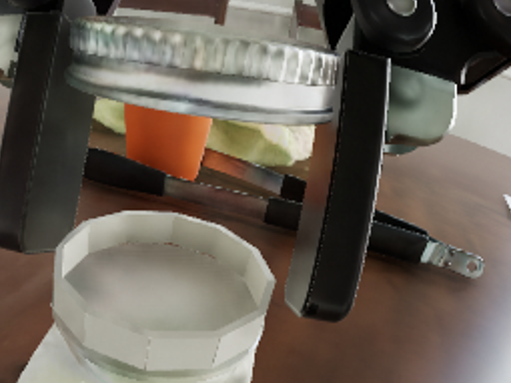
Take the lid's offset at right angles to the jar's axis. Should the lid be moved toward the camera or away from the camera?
toward the camera

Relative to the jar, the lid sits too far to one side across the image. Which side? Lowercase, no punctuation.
right

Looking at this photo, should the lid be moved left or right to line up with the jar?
It should be moved left.

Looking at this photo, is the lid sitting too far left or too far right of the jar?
It's sitting too far right.
